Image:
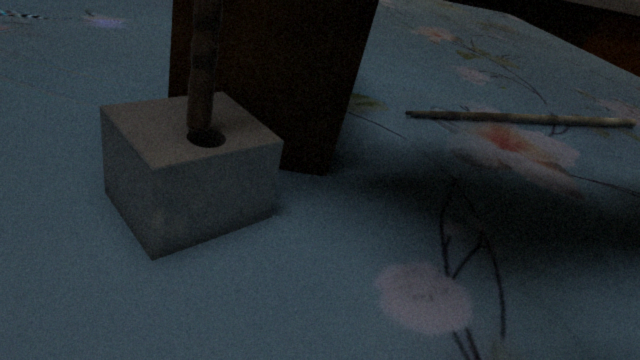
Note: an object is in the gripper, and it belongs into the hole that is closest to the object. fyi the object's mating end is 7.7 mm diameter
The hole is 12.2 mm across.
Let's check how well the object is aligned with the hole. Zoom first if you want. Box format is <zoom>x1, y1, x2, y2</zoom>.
<zoom>130, 30, 280, 180</zoom>
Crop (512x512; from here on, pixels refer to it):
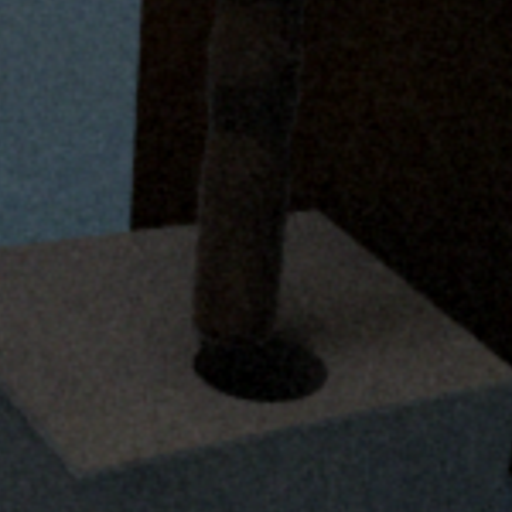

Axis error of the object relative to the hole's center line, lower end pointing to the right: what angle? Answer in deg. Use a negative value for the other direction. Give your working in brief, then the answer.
Lower end at [233, 330]
20 mm back along its center line: [250, 127]
If it were straight, that would be at [248, 126]
The difference has a component of 2.0 px to the right
At about 12.05 px/mm, that's 2.0 / 12.05 = 0.2 mm
Its upper end leans asin(0.2 / 20) = 1° that way, so its lower end points to the left
Answer: -1

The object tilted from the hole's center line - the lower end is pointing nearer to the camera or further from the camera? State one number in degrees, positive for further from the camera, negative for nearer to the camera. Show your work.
If it were straight, the object would be seen about 61° from end-on
It's seen about 61° from end-on
Its upper end leans 61 - 61 = 0°
Answer: 0

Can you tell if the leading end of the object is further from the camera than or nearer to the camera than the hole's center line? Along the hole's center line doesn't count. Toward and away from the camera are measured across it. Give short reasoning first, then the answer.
Lower end at [233, 330], hole at [261, 368]
Gap along the axis ≈ 2.4 mm
Pushed straight in, it lands at [231, 352]
Its miss has a component of 12.4 px further from the camera
Scale that way ≈ 5.27 px/mm
Offset = 12.4 / 5.27 = 2.4 mm
Answer: further

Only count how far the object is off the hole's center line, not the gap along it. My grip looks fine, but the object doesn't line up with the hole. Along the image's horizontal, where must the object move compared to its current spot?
To the right of it.
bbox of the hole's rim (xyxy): [193, 335, 327, 402]
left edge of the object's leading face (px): [190, 325]
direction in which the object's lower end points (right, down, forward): [-0.22, 0.81, 0.54]
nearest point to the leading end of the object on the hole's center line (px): [263, 345]
